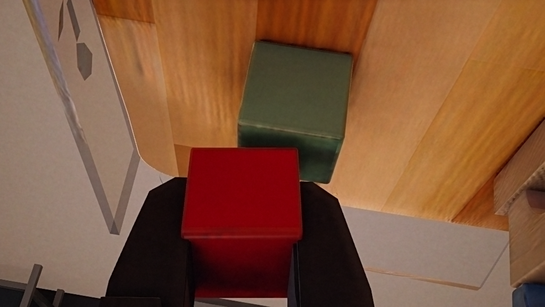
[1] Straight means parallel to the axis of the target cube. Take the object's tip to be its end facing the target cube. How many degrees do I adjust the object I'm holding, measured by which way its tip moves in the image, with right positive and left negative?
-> 8°

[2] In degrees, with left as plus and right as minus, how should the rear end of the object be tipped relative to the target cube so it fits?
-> +8°

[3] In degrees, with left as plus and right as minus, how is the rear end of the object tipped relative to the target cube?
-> -8°

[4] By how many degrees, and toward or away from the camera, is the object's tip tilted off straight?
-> 16 degrees, away from the camera.

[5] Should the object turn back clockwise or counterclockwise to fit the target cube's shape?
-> clockwise

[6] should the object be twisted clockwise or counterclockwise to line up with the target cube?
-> clockwise

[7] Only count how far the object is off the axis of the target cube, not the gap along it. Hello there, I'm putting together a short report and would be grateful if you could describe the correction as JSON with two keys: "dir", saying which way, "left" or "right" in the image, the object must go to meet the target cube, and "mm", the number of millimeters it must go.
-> {"dir": "right", "mm": 10.4}

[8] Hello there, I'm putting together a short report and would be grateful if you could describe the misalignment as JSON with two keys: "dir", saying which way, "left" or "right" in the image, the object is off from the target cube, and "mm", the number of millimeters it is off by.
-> {"dir": "left", "mm": 10.4}
